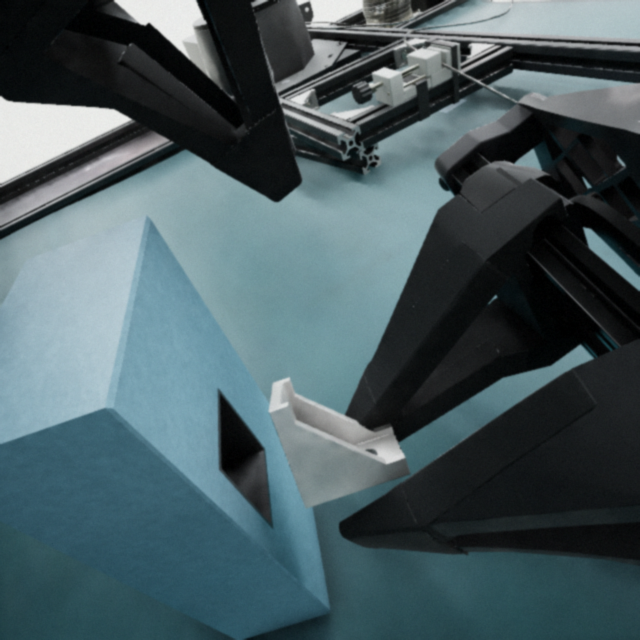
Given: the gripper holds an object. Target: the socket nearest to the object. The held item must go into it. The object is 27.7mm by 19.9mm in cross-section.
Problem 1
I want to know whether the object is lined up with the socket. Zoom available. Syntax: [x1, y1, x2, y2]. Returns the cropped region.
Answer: [180, 340, 440, 600]
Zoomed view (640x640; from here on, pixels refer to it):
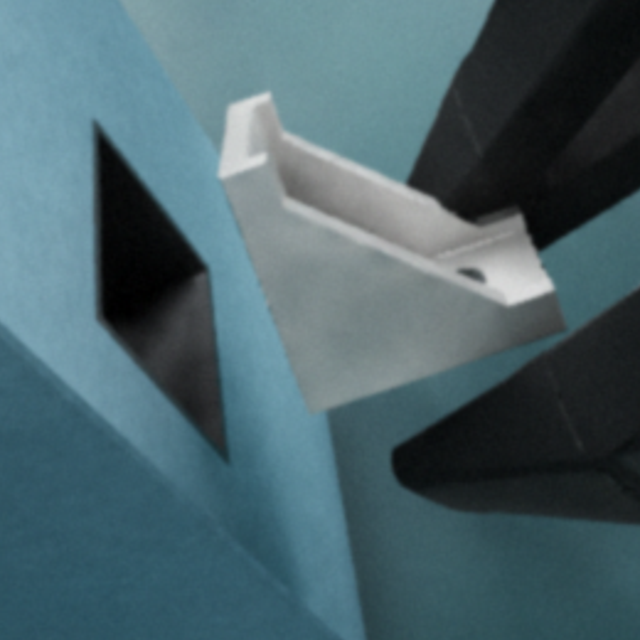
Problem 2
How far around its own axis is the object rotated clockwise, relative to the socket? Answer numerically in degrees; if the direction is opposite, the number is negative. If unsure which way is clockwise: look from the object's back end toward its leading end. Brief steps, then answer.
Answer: Across its leading end, its midline runs from [223, 137] to [307, 359]
Matched to the socket, that would run from [225, 179] to [301, 313]
So it's rolled about 28° clockwise
So: 28
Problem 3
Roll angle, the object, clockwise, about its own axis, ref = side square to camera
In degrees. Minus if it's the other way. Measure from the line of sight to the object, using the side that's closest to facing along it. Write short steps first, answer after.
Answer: Across its leading end, its midline runs from [223, 137] to [307, 359]
Square to the camera, that would run from [230, 126] to [303, 383]
So it's rolled about 27° anticlockwise
So: -27
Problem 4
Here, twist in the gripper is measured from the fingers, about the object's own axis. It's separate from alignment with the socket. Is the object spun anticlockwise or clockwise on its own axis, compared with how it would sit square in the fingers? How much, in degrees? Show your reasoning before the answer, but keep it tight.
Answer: Across its leading end, its midline runs from [223, 137] to [307, 359]
Square in the fingers, that would run from [225, 181] to [301, 311]
So it's rolled about 29° clockwise
So: clockwise, 29 degrees
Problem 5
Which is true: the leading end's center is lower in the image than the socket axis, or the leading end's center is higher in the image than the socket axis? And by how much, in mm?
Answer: higher, 0.6 mm
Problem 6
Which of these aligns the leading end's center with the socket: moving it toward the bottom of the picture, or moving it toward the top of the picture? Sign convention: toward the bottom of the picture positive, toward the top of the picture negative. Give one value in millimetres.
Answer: 0.6
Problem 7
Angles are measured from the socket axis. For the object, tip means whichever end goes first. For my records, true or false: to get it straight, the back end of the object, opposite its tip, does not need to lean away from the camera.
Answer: True
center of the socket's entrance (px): [162, 291]
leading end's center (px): [266, 251]
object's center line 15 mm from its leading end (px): [399, 208]
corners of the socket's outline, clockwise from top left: [98, 125], [206, 269], [224, 452], [102, 322]
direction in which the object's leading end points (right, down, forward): [-0.95, 0.31, 0.03]
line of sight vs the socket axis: 72 degrees
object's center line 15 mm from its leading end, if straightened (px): [399, 207]
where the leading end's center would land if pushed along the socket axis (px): [161, 286]
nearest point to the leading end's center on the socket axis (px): [267, 256]
